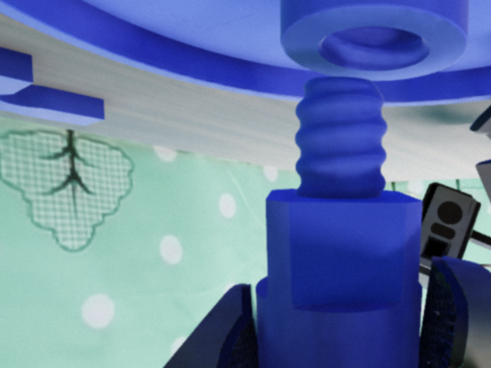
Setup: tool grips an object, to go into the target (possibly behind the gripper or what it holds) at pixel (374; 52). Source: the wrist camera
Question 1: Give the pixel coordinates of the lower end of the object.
(341,82)
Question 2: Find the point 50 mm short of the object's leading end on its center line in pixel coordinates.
(339,286)
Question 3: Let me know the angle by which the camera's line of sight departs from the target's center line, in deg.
69.4°
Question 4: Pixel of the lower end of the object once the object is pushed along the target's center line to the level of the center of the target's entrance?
(341,47)
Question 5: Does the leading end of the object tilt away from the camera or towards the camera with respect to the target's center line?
Towards
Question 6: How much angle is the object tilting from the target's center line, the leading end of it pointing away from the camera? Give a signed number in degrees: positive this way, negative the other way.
-9.0
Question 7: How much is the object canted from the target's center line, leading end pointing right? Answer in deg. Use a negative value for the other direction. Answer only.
+0.2
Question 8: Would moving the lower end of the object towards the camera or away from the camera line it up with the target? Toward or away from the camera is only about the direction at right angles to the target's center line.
Away
